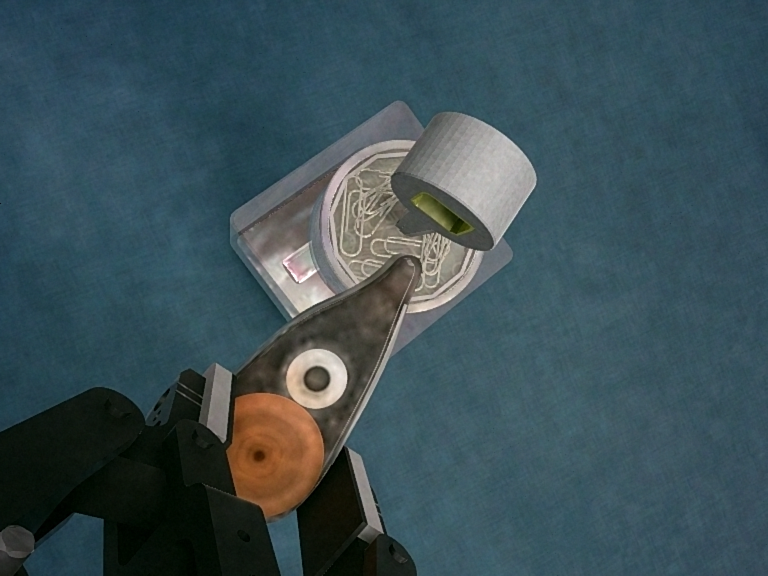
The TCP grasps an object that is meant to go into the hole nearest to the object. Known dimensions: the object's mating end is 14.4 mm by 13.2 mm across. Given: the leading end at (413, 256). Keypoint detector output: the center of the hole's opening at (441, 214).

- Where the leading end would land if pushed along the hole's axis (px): (440, 217)
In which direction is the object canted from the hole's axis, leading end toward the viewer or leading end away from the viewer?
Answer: Toward
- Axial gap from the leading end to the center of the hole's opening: 14.1 mm
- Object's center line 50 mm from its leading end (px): (304, 394)
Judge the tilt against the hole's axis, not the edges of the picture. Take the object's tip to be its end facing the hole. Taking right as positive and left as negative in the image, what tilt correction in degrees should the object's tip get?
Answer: -4°
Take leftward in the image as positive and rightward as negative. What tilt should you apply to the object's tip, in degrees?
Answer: 4°
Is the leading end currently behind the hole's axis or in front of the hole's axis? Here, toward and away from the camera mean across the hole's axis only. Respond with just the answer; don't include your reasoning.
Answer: Behind
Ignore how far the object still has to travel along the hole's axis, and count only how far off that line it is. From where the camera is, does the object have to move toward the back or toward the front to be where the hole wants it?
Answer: front
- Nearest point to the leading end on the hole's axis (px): (413, 254)
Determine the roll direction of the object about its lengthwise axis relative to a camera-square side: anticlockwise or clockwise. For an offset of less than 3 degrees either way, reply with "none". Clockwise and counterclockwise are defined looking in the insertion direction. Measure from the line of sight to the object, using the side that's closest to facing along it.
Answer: Clockwise
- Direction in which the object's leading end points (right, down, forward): [0.62, -0.78, 0.03]
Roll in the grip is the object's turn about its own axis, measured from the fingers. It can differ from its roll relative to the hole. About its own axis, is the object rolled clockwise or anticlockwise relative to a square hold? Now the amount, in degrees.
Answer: Anticlockwise, 8 degrees
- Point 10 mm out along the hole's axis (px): (421, 242)
